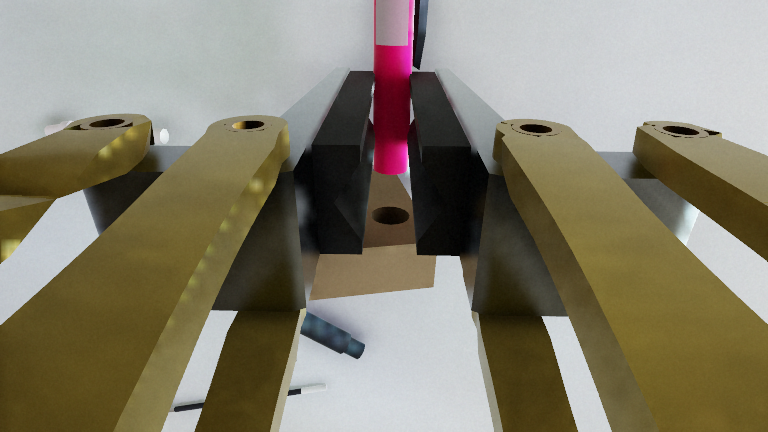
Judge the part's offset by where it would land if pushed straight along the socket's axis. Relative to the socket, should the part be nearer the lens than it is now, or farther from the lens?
Nearer

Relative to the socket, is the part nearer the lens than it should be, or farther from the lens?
Farther
